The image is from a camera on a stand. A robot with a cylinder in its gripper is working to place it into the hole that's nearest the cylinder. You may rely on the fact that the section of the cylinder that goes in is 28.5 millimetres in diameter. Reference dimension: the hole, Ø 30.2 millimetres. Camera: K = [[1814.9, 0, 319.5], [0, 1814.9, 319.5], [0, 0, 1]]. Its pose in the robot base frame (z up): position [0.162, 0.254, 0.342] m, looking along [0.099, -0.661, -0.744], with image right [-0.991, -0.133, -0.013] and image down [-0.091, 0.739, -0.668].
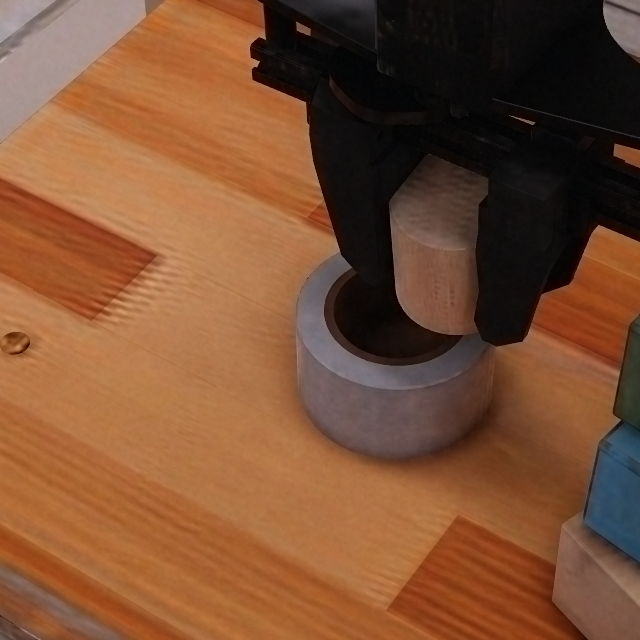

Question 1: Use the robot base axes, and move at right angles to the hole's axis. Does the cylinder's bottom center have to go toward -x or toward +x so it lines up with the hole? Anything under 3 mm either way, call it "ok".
+x
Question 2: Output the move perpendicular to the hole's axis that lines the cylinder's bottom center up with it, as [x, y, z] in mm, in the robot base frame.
[14.3, -6.8, 0.0]
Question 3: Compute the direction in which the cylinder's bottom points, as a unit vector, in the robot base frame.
[-0.06, -0.11, -0.99]
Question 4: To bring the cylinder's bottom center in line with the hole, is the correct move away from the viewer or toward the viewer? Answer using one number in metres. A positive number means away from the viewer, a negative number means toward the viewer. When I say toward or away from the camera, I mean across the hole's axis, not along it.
0.0076
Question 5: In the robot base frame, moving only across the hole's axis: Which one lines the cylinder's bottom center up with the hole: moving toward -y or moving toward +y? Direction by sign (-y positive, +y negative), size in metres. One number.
0.0068
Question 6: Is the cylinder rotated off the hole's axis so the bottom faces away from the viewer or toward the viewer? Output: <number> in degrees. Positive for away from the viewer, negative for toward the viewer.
5.8
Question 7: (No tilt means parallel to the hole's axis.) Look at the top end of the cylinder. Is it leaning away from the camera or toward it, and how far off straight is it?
Toward the camera, 5.8 degrees
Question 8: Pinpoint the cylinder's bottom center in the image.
[458, 286]
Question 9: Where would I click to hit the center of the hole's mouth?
[396, 309]
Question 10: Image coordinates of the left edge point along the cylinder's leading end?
[395, 286]
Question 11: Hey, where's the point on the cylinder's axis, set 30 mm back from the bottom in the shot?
[454, 201]
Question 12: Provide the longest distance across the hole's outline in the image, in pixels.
126 px
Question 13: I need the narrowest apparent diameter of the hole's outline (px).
94 px
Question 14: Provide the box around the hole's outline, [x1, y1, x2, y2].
[333, 263, 460, 358]
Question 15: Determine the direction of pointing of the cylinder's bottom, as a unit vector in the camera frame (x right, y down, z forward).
[0.08, 0.59, 0.80]
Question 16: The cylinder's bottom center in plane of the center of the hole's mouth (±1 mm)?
no
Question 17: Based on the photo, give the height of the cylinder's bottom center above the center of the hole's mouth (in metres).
0.0172 m
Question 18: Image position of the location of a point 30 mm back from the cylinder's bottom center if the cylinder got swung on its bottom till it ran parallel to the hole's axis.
[464, 190]
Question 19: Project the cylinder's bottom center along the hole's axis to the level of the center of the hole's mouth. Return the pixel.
[455, 336]
